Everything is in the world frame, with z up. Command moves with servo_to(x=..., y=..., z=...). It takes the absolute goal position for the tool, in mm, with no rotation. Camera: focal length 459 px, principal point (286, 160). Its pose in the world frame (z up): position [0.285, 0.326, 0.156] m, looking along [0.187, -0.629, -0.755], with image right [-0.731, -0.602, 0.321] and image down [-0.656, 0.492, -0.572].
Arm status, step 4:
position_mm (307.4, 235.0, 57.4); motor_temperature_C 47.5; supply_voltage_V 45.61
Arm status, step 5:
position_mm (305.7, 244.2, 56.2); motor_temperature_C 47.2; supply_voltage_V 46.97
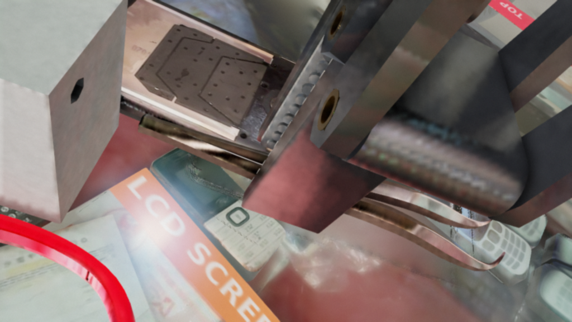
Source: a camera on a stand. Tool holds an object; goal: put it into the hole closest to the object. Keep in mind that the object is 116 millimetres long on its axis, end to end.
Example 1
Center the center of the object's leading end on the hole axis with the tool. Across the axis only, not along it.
servo_to(x=308.0, y=239.9, z=53.9)
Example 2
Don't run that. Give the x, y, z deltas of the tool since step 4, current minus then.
(-1.7, 9.2, -1.2)
